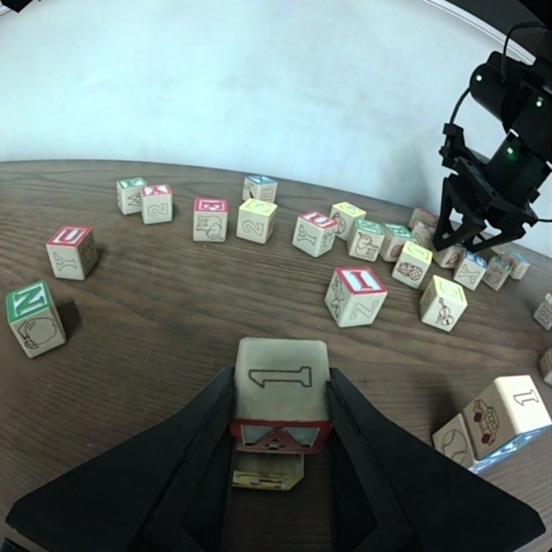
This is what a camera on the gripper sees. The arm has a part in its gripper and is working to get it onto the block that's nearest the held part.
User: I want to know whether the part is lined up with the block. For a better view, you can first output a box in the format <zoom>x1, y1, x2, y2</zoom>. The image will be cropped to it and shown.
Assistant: <zoom>190, 320, 380, 510</zoom>
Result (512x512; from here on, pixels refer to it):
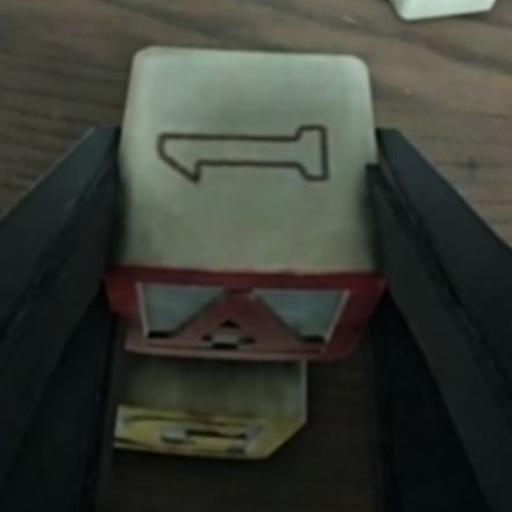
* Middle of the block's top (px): (204, 314)
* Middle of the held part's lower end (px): (238, 262)
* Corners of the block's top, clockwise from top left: (114, 210), (303, 232), (306, 421), (87, 402)
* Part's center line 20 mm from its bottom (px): (245, 195)
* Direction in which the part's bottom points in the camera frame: [-0.04, 0.80, 0.60]
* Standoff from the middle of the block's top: 4.1 mm
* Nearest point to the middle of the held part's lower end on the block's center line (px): (208, 304)
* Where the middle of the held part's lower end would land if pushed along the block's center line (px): (233, 273)
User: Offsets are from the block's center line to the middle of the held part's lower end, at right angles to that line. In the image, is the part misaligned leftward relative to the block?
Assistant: No
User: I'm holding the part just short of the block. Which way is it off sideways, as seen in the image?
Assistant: Right.
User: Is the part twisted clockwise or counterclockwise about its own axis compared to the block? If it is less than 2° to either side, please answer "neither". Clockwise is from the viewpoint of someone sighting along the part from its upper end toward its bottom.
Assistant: neither
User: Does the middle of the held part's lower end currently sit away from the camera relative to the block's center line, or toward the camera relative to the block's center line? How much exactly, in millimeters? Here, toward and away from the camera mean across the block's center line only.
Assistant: 8.0 mm away
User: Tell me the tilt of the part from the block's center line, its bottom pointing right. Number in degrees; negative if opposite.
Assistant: 7
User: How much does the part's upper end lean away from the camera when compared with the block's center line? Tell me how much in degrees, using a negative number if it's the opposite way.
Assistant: -3
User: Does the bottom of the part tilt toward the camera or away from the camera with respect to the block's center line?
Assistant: Away
